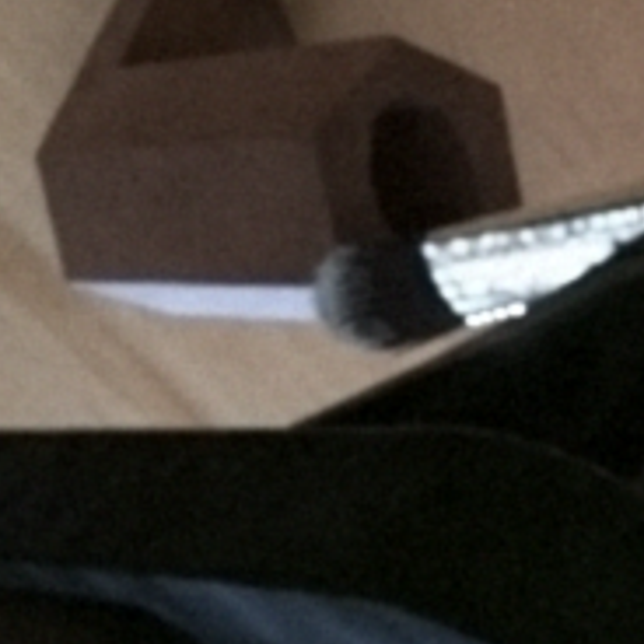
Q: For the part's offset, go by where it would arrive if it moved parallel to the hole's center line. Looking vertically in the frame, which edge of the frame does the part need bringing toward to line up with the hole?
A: The top edge
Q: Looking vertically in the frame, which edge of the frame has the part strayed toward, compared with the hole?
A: The bottom edge
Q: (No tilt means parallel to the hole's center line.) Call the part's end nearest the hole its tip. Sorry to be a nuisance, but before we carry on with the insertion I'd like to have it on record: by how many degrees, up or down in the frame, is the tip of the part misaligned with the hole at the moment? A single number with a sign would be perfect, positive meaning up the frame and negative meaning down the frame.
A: -11.7°
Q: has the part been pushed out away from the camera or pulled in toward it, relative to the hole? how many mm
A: pulled in toward the camera, 15 mm
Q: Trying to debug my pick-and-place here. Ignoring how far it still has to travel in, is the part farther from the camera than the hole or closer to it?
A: Closer
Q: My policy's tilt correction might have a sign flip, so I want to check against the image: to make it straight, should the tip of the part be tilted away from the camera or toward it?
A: The tip should be tilted away from the camera.
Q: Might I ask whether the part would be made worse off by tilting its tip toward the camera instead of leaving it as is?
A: Yes
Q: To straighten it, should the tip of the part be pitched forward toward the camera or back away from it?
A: The tip should be pitched back away from the camera.
